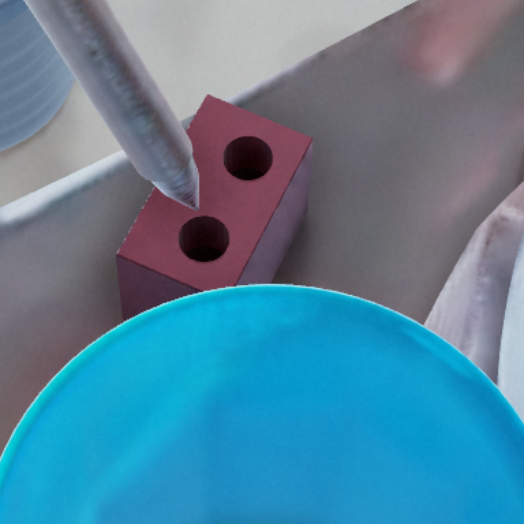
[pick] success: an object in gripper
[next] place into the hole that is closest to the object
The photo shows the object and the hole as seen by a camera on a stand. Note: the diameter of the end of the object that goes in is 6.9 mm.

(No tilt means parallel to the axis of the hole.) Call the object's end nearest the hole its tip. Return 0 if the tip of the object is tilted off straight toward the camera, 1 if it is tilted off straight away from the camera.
1

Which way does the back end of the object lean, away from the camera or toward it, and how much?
Toward the camera, 2 degrees.

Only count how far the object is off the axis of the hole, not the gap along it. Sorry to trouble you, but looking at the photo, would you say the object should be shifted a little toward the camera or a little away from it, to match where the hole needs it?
toward

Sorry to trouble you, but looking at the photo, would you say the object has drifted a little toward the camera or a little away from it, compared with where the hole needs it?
away

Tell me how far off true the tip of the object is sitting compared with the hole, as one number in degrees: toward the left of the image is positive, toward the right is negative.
-14°

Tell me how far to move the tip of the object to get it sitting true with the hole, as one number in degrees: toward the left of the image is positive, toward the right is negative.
14°

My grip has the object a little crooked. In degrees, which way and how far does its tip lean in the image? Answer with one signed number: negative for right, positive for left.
-14°

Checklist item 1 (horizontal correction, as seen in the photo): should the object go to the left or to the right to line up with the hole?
Right

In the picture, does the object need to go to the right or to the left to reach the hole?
It needs to go to the right.
